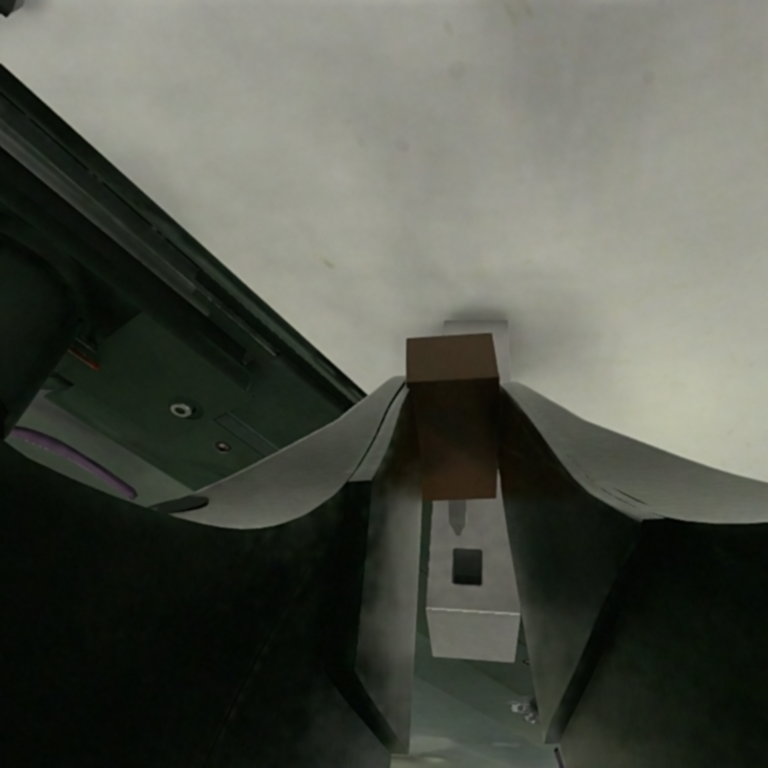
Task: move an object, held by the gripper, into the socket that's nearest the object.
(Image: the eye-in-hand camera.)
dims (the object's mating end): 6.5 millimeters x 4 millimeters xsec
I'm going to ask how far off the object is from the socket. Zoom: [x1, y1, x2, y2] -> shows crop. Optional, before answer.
[310, 410, 550, 650]
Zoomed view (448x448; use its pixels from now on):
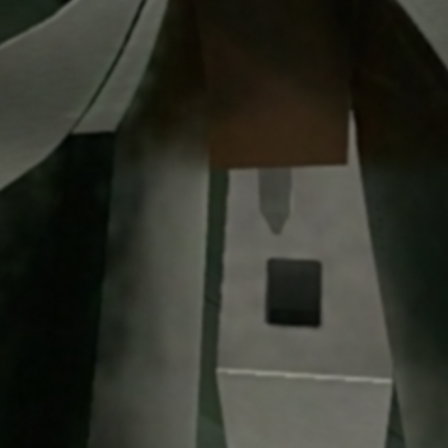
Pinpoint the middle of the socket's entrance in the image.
(293, 291)
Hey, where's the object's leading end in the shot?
(276, 223)
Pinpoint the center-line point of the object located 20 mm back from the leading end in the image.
(272, 124)
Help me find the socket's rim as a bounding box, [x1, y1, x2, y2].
[264, 257, 322, 328]
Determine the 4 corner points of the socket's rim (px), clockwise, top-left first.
(266, 257), (322, 260), (321, 328), (264, 324)
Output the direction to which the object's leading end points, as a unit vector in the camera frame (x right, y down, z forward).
[0.11, 0.75, 0.66]
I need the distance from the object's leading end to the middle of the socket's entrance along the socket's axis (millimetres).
31
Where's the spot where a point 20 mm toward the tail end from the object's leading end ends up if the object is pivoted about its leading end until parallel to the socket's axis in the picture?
(272, 137)
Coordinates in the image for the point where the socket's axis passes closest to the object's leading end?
(290, 184)
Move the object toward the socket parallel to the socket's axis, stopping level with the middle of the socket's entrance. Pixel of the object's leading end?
(281, 328)
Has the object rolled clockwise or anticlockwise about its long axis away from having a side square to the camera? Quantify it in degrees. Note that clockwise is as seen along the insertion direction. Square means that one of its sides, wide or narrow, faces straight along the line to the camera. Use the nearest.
1° anticlockwise
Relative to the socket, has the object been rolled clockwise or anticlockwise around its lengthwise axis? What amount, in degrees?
5° anticlockwise
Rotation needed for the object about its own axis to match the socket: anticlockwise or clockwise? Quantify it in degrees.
5° clockwise
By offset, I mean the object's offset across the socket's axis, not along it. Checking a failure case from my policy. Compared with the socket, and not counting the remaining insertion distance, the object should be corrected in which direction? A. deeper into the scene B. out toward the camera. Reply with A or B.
A
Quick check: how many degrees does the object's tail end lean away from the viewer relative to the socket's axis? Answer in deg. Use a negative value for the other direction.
5
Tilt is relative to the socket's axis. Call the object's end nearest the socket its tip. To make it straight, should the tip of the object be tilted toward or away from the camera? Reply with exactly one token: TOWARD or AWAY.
AWAY
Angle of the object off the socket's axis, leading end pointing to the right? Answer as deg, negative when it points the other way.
0
